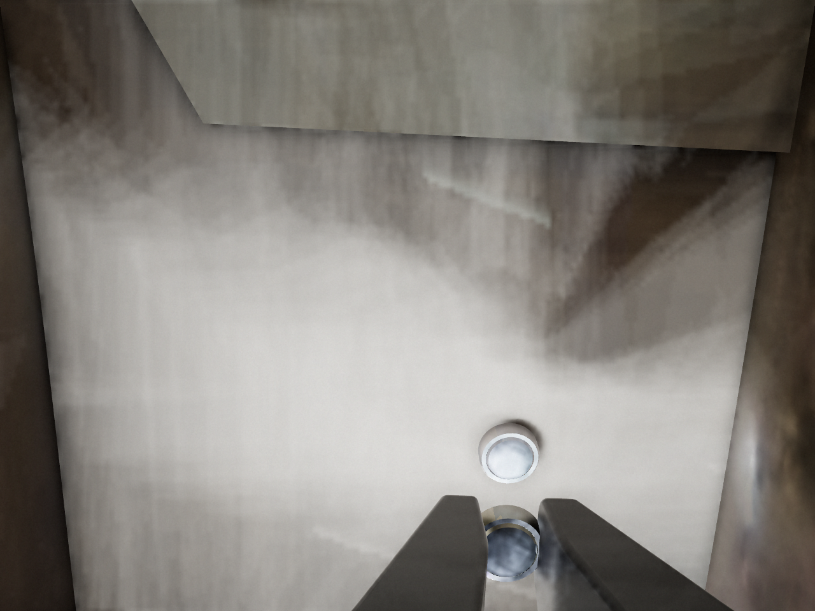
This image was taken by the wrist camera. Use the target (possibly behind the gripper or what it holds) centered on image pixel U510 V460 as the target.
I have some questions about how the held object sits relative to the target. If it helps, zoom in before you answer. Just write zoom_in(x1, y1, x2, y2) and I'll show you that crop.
zoom_in(340, 341, 610, 611)
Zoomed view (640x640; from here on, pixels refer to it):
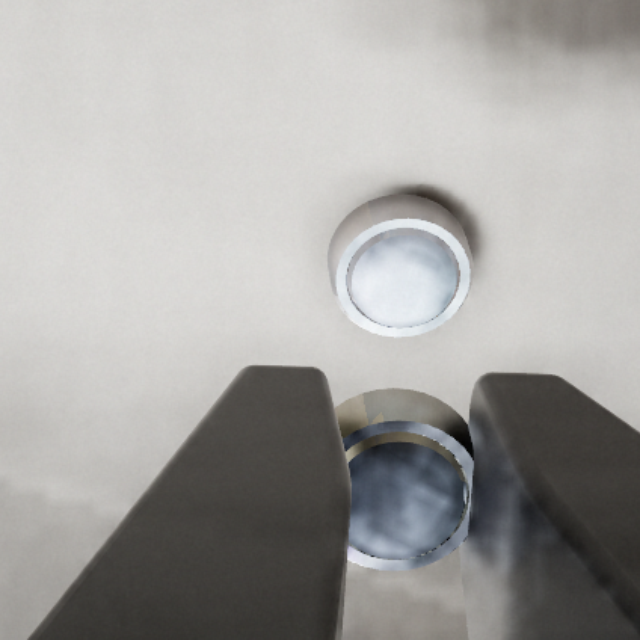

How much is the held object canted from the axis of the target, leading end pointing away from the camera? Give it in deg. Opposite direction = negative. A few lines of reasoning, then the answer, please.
Leading end at (390, 464)
10 mm back along its center line: (412, 579)
If it were straight, that would be at (416, 592)
The difference has a component of 12.9 px nearer to the camera
At about 18.39 px/mm, that's 12.9 / 18.39 = 0.7 mm
Its tail end leans asin(0.7 / 10) = 4° that way, so its leading end points further from the camera
So: 4

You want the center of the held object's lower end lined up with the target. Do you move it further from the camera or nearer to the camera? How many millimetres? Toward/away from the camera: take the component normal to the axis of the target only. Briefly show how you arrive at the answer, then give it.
Leading end at (390, 464), target at (404, 283)
Gap along the axis ≈ 24.5 mm
Pushed straight on, it lands at (342, 226)
Its miss has a component of 68.7 px nearer to the camera
Scale that way ≈ 14.6 px/mm
Offset = 68.7 / 14.6 = 4.7 mm
So: Further, 4.7 mm
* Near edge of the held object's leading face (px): (372, 386)
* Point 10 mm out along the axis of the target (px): (426, 373)
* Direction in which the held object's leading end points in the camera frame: [0.00, -0.28, 0.96]
